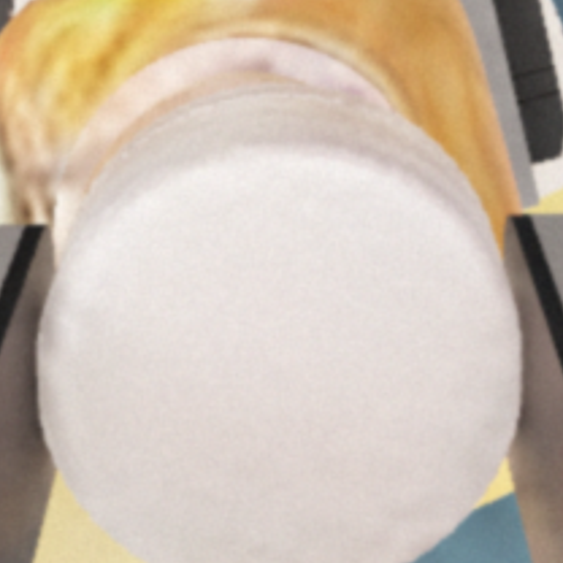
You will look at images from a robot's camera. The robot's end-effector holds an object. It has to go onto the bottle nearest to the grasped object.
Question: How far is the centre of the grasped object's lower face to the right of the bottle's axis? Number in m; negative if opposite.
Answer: 0.0038

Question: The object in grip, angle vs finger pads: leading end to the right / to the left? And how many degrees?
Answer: 0°

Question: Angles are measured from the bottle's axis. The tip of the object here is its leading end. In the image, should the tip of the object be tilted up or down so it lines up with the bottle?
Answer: down

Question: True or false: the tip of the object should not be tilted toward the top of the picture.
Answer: True

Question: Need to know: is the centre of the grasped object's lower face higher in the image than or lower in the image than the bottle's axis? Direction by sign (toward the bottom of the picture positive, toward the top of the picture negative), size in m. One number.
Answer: 0.0017

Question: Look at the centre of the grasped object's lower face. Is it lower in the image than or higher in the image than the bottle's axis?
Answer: lower
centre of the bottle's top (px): (242, 251)
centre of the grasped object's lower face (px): (281, 292)
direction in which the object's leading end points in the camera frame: [-0.03, -0.20, 0.98]
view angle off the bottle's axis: 11°
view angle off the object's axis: 25°

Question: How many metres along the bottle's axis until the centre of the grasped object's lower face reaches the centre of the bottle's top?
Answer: Unclear from nearly end-on: roughly 0.0080 to 0.0250 m. A look from the side would help.
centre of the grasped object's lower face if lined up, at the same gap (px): (238, 273)
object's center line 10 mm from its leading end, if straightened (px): (279, 318)
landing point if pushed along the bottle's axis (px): (283, 269)
